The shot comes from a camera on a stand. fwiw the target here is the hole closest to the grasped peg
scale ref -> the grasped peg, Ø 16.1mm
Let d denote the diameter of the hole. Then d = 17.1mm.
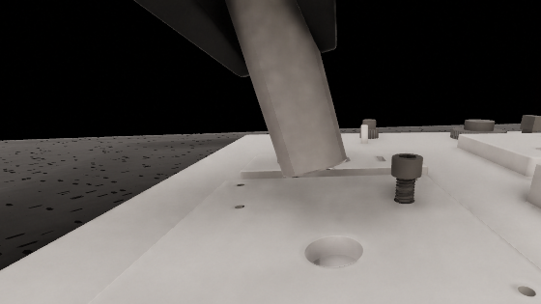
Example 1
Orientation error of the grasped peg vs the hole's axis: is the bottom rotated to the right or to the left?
Right
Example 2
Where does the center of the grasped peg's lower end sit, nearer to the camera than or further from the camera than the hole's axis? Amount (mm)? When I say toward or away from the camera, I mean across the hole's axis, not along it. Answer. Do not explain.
3.8 mm nearer
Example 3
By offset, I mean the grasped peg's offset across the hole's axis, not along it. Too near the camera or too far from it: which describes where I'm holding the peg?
Too near the camera.
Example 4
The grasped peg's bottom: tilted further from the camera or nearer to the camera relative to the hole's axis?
Nearer
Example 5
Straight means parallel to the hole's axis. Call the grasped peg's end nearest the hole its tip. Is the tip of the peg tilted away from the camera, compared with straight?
No
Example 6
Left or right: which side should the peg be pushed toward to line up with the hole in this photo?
right
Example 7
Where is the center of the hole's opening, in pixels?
[334, 249]
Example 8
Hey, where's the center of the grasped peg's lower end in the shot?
[315, 168]
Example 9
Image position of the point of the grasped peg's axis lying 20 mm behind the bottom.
[290, 82]
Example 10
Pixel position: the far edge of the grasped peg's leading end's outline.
[317, 164]
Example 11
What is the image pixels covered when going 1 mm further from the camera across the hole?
1.8
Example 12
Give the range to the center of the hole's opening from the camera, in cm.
8.3 cm
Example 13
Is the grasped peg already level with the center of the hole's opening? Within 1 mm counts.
No
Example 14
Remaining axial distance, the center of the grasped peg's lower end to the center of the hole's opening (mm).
26.1 mm
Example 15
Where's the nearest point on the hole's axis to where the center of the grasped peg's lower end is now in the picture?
[330, 164]
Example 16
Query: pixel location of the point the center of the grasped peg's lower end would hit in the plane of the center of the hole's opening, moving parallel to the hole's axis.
[321, 257]
